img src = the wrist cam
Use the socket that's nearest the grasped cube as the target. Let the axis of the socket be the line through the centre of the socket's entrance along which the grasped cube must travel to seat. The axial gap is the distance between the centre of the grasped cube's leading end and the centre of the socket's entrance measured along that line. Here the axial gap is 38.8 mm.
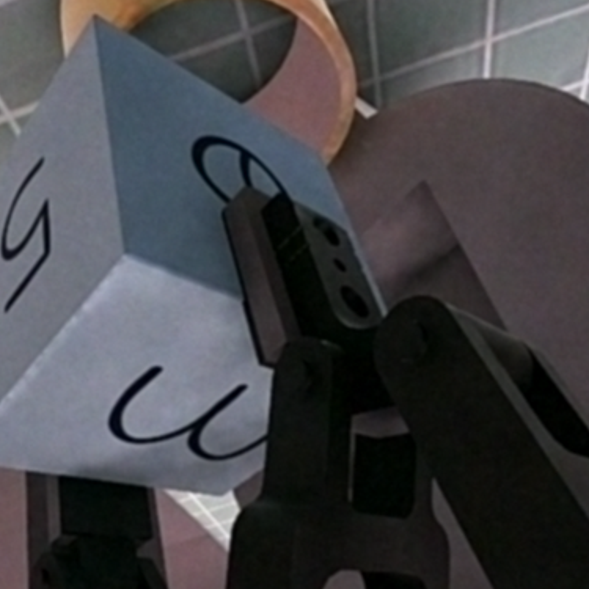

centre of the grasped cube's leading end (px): (272, 322)
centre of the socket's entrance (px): (382, 335)
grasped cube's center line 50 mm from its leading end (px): (105, 261)
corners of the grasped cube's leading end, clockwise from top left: (321, 152), (411, 364), (222, 498), (182, 295)
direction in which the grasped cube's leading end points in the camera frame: [0.75, 0.25, 0.62]
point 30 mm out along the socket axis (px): (311, 308)
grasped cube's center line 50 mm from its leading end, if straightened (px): (104, 264)
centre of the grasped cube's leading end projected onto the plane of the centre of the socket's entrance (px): (367, 355)
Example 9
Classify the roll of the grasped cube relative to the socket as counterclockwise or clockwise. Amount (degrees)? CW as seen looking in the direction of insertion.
0°
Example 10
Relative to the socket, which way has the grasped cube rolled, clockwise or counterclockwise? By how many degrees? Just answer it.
0°
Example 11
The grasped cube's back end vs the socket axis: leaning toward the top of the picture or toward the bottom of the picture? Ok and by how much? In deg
up, 1°
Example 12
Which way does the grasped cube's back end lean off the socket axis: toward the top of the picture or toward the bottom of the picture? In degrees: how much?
up, 1°
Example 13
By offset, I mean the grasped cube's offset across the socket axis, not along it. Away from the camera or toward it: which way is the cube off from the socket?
away
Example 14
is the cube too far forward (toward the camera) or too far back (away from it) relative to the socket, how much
too far back, 2.7 mm
